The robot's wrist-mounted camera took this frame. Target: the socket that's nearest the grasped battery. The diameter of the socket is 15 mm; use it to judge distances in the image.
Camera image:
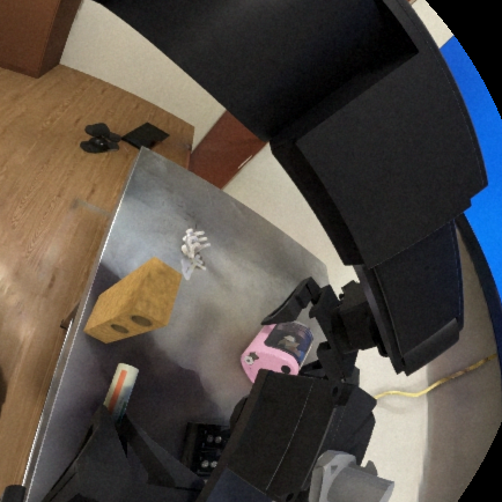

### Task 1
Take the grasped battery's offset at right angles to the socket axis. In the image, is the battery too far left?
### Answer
No
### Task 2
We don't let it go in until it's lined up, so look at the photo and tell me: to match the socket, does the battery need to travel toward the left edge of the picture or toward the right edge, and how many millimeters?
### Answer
Toward the left edge, 2.7 mm
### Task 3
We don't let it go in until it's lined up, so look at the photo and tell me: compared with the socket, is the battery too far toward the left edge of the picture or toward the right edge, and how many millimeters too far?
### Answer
Toward the right edge, 2.7 mm
